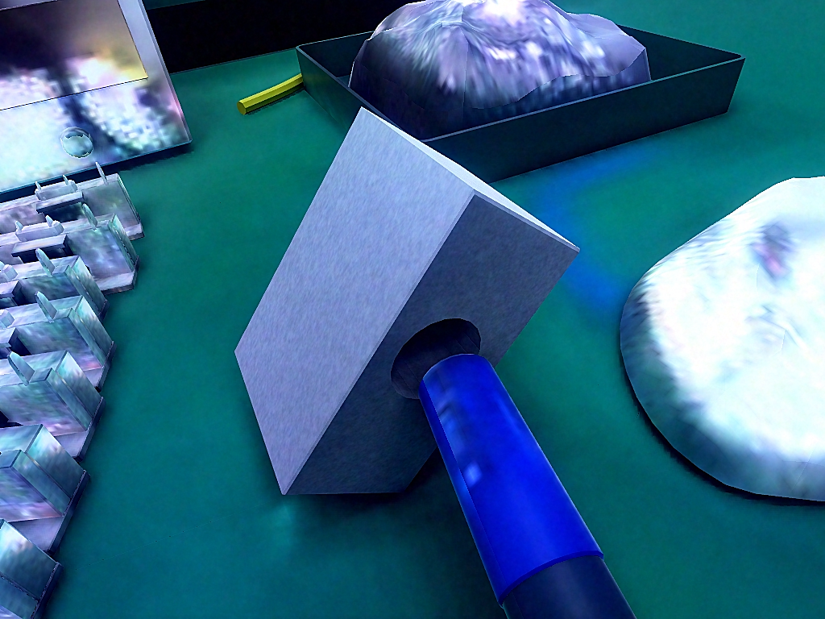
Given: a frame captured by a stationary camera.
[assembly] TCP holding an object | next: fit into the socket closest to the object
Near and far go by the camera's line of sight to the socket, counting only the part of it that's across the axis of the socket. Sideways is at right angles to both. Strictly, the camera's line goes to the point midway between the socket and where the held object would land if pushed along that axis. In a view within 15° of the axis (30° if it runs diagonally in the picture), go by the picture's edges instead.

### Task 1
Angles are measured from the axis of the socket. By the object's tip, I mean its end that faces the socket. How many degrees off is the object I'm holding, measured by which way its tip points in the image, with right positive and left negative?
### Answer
10°
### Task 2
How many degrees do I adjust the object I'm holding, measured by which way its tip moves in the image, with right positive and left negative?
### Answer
-10°
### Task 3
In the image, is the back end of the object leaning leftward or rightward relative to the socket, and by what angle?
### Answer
Leftward, 10°
